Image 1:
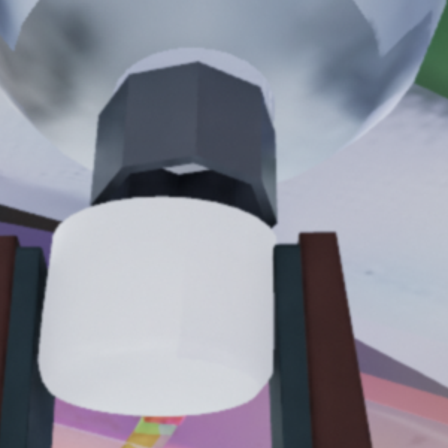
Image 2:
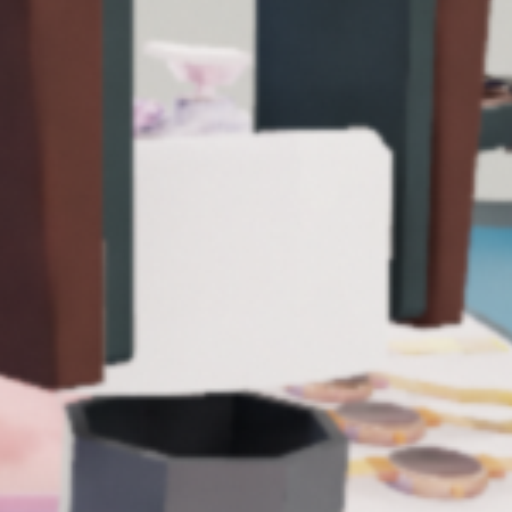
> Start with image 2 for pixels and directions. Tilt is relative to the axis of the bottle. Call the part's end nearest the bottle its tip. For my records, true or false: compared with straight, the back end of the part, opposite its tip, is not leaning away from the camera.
False
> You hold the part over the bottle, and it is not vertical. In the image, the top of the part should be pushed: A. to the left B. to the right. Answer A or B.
B
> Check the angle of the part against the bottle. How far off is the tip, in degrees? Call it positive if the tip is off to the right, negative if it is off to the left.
+8°
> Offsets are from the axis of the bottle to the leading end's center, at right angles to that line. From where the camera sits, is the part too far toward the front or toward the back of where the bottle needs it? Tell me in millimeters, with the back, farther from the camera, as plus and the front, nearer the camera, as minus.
+3.1 mm
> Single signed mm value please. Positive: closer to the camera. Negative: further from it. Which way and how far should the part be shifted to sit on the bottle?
3.1
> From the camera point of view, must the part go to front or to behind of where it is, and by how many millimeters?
To front, 3.1 mm
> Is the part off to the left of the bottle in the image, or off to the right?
It's off to the right.
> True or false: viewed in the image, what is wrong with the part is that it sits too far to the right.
True
